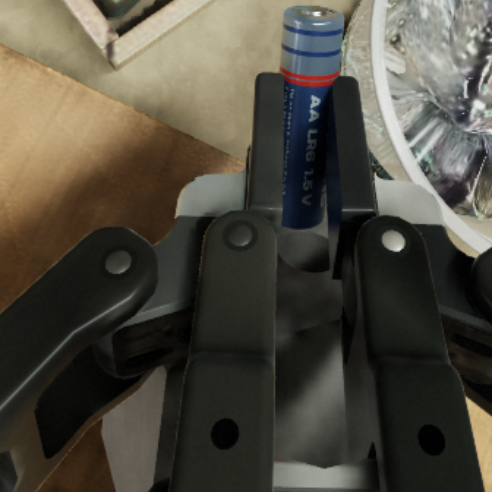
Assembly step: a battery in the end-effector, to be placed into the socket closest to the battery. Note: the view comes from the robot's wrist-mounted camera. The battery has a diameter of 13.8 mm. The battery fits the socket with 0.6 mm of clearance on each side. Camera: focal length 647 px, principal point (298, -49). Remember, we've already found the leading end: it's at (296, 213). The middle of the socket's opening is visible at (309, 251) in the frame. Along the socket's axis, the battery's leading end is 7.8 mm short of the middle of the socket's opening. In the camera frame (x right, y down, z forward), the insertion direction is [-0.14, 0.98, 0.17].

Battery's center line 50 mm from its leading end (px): (314, 9)
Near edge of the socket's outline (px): (306, 271)
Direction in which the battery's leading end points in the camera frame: [-0.08, 0.98, 0.17]
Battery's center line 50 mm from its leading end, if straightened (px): (328, 11)
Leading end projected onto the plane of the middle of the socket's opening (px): (292, 243)
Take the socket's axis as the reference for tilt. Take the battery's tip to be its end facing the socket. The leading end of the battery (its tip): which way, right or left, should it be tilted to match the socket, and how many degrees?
Left, 3.6°
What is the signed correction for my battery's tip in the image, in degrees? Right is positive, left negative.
-3.6°
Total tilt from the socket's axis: 3.6°
